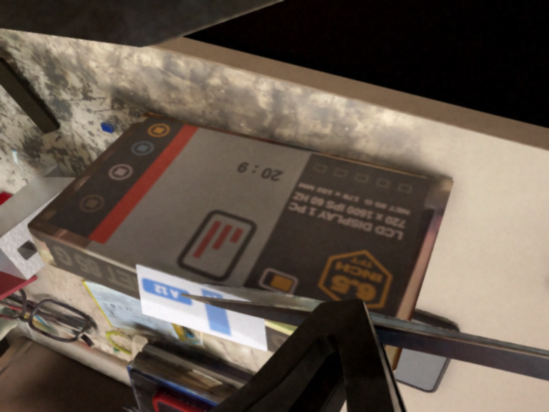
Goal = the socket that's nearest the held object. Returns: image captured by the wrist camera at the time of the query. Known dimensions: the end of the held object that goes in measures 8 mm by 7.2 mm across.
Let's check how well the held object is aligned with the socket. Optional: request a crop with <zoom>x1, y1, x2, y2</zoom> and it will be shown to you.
<zoom>0, 110, 290, 400</zoom>
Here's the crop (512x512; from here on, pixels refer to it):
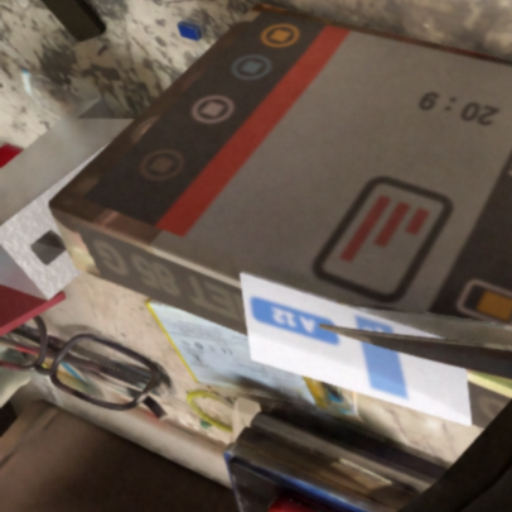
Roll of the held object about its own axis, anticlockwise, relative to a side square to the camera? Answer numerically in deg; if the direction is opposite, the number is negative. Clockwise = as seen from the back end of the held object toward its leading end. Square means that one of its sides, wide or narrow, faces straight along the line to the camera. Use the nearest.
-29
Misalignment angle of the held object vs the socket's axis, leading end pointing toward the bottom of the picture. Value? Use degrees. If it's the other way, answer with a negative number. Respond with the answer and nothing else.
1
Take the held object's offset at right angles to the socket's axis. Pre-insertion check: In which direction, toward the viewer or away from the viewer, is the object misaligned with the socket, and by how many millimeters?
Away from the viewer, 3.8 mm
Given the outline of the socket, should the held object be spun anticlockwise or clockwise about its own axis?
Clockwise
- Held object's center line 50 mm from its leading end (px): [487, 347]
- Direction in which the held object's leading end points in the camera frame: [-0.73, -0.02, 0.68]
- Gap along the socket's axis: 151.1 mm
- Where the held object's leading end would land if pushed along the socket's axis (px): [60, 248]
